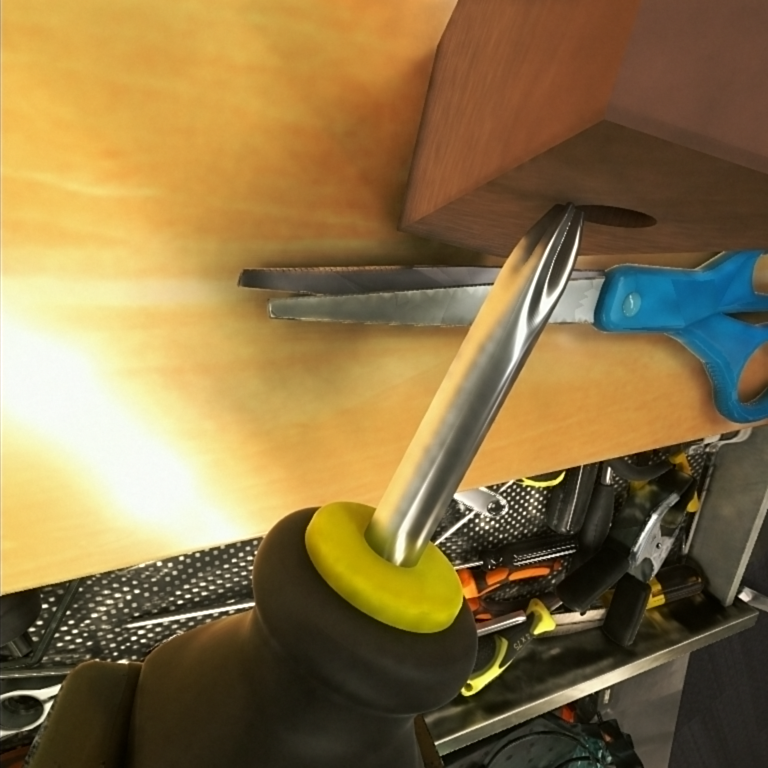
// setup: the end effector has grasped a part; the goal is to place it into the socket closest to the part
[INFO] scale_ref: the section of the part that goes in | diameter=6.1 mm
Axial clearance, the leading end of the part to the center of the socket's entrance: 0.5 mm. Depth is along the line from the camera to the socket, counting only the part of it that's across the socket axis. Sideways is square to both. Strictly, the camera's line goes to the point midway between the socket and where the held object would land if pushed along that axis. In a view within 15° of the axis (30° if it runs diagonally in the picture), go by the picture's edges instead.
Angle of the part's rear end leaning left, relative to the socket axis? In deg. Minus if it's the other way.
10

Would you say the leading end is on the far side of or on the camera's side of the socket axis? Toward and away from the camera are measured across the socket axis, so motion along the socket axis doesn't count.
Camera's side

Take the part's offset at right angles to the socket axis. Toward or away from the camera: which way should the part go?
Away from the camera

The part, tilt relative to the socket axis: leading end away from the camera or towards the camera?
Away
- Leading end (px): [570, 209]
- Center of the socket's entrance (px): [609, 216]
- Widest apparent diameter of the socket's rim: 91 px
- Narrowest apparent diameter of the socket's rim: 20 px
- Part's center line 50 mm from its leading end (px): [331, 652]
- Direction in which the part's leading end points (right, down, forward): [0.45, -0.89, -0.10]
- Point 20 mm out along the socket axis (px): [542, 410]
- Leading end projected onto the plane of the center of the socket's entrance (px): [572, 203]
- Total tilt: 16°
